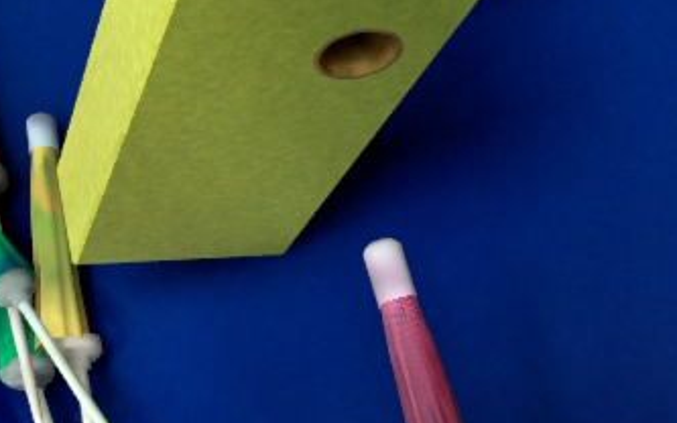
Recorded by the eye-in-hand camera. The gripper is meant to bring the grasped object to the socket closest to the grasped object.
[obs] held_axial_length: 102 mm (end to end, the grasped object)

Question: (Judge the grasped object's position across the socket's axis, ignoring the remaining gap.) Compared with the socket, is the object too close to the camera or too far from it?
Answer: Too far
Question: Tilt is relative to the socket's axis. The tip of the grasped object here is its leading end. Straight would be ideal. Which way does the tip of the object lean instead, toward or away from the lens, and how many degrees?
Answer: Toward the lens, 5°
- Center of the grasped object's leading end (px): (379, 241)
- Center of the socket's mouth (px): (359, 55)
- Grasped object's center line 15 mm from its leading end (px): (412, 351)
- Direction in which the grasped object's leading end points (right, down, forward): [-0.29, -0.95, 0.14]
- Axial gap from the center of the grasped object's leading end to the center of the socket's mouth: 24.2 mm
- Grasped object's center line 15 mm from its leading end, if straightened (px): (405, 351)
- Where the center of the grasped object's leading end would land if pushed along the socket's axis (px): (340, 76)
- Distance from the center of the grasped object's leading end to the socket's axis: 5.4 mm
